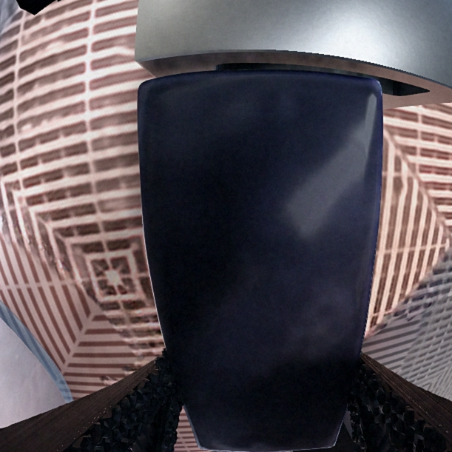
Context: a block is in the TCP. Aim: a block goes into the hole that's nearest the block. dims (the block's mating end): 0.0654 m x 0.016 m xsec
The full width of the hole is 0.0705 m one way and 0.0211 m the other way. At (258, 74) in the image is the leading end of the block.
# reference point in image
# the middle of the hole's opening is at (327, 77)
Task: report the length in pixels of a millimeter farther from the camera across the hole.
0.8
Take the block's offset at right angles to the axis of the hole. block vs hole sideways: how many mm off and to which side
20.4 mm, left
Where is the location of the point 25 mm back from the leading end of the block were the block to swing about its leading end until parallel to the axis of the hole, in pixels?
(259, 160)
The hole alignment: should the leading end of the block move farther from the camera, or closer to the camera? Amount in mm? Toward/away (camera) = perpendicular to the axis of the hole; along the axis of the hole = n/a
14.0 mm farther
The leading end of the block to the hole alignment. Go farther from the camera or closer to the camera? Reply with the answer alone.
farther
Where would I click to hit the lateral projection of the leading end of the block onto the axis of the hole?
(328, 85)
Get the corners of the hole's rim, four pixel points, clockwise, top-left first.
(213, 63), (434, 91), (399, 96), (216, 81)
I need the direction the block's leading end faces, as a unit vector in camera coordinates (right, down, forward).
[-0.01, -0.95, -0.32]
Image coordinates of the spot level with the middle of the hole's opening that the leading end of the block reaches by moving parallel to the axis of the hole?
(258, 64)
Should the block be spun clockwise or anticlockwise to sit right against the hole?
clockwise
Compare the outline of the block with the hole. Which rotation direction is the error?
Counterclockwise
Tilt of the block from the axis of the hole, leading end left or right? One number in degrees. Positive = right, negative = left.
-0.4
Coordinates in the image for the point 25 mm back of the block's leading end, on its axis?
(258, 160)
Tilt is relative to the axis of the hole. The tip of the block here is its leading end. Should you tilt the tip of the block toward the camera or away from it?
toward
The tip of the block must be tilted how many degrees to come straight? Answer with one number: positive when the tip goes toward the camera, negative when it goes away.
+5.4°
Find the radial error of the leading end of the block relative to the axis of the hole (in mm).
24.7
